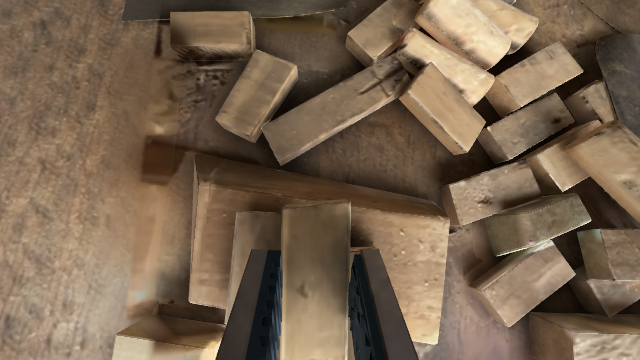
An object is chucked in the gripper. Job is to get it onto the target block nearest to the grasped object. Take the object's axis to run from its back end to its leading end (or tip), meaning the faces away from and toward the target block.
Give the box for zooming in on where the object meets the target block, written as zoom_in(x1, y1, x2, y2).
zoom_in(210, 90, 480, 360)
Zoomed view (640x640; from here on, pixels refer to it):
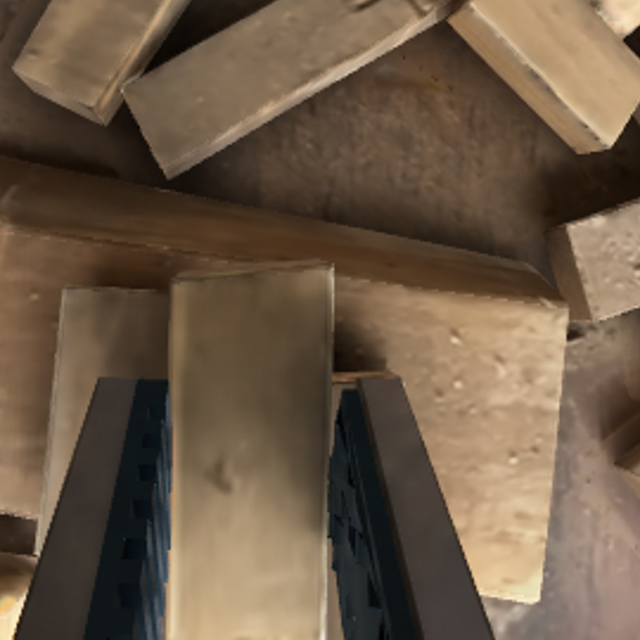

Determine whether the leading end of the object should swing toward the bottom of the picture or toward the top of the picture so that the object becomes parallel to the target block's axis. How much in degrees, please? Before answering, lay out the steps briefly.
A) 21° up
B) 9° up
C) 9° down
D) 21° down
Leading end at (247,425)
10 mm back along its center line: (248,451)
If it were straight, that would be at (246,439)
The difference has a component of 11.5 px toward the bottom of the picture
At about 7.49 px/mm, that's 11.5 / 7.49 = 1.5 mm
Its back end leans asin(1.5 / 10) = 9° that way, so its leading end points toward the top of the picture
So: C

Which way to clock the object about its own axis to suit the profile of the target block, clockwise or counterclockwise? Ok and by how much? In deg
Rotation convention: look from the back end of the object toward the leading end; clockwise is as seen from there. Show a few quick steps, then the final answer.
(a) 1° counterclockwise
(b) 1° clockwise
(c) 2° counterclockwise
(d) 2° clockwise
Across its leading end, its midline runs from (175,425) to (318,426)
Matched to the target block, that would run from (175,422) to (318,428)
So it's rolled about 2° counterclockwise
So: d

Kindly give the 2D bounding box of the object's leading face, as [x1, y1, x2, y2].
[174, 260, 321, 596]

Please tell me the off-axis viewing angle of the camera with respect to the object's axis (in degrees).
20°

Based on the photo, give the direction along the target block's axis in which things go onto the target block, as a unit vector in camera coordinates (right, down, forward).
[-0.02, 0.17, 0.98]

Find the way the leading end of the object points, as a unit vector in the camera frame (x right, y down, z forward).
[-0.04, 0.02, 1.00]

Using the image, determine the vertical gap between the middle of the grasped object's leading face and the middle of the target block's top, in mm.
5.6 mm

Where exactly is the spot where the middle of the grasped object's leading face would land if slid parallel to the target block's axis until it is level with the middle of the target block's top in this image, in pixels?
(247,419)

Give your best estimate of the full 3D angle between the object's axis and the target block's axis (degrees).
9°
